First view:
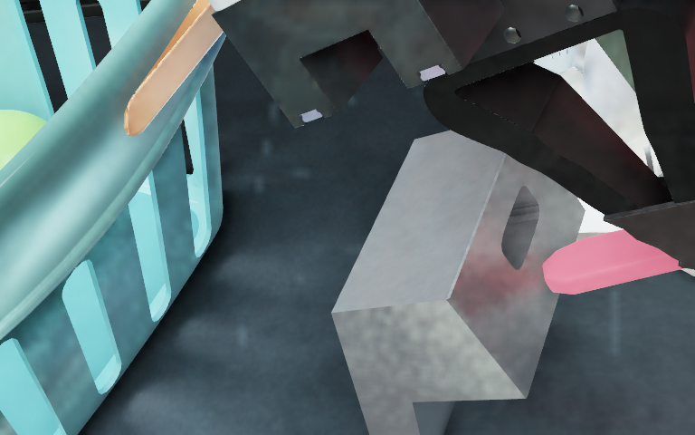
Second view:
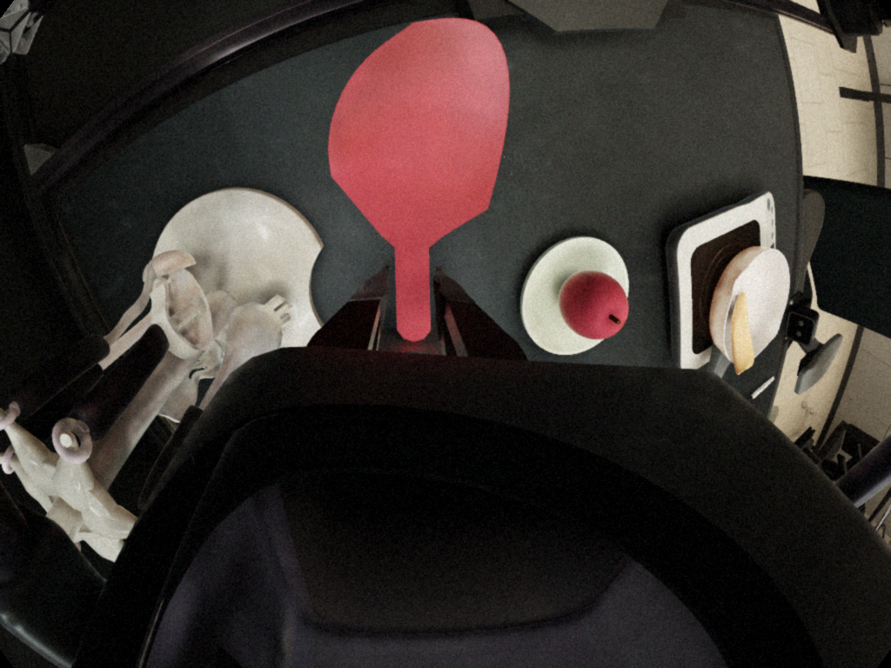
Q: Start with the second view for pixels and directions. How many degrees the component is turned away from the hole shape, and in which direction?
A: 9° clockwise

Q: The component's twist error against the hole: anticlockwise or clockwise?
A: The twist error is clockwise.

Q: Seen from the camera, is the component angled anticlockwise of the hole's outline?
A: No

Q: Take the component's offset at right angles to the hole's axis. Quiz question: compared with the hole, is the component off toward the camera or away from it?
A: Away from it

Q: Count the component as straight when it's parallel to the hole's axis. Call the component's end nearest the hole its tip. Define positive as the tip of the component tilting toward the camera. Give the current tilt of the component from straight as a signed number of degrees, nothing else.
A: -4

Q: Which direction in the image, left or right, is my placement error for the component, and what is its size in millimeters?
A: Right, 1 mm

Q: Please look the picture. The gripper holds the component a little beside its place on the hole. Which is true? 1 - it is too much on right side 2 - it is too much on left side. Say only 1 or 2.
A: 1
